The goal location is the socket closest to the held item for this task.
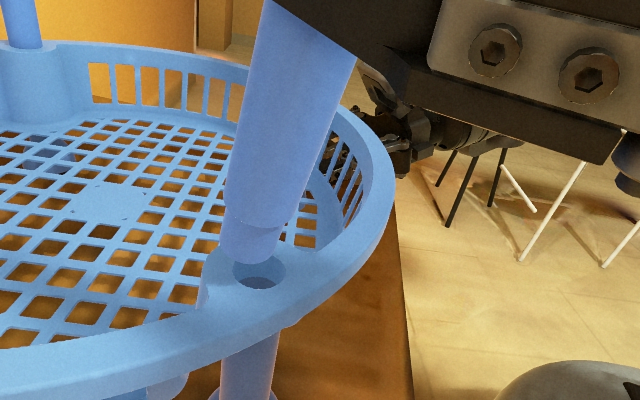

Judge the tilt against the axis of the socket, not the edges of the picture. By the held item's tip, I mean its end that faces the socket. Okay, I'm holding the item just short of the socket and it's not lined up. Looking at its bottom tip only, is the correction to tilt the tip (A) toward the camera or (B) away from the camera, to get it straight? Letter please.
A
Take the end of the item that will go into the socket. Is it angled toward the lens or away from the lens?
Away from the lens
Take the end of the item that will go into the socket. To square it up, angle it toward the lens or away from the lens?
Toward the lens
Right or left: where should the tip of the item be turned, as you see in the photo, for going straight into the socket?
right
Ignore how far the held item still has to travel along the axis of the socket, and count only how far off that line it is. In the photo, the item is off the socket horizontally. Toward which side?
The left side
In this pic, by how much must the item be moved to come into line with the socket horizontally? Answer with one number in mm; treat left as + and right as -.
-4.9 mm
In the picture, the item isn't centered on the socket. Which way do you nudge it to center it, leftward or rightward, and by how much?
Rightward, 4.9 mm
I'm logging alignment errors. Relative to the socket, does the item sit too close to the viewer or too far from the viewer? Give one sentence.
It sits too close to the viewer.
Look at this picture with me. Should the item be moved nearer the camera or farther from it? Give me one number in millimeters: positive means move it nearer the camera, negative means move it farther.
-6.2 mm
